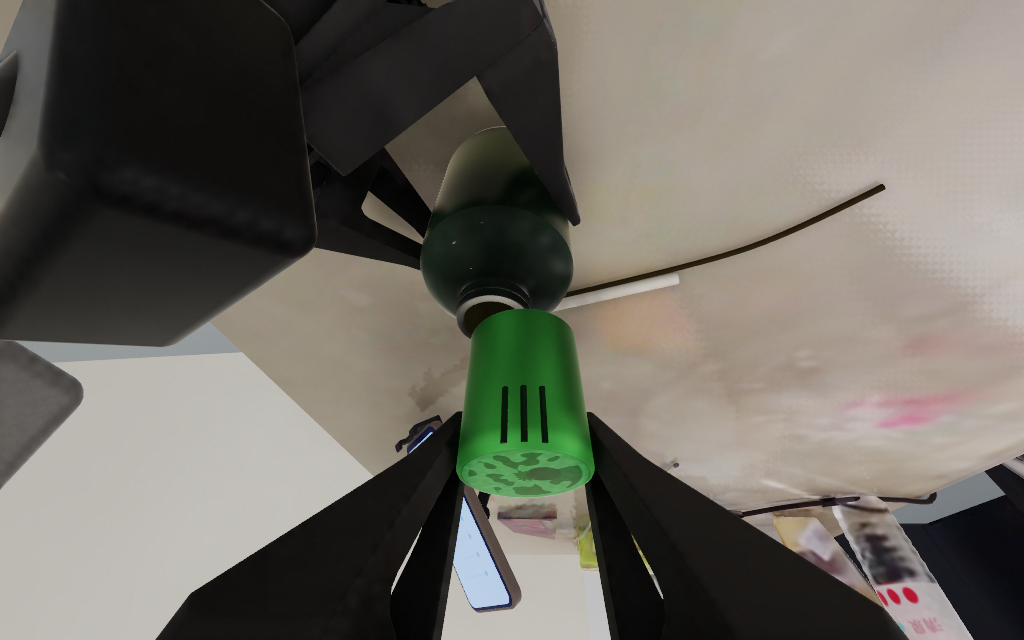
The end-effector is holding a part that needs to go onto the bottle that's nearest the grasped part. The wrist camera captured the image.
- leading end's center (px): [522, 344]
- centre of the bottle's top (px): [492, 324]
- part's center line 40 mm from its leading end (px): [524, 457]
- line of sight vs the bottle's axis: 48 degrees
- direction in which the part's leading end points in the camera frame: [0.01, -0.72, 0.69]
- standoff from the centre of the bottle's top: 3 mm
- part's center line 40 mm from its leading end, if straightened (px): [522, 457]
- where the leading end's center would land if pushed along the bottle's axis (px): [523, 337]

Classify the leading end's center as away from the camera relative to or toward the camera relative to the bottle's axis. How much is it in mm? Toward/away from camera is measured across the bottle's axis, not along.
away, 6 mm
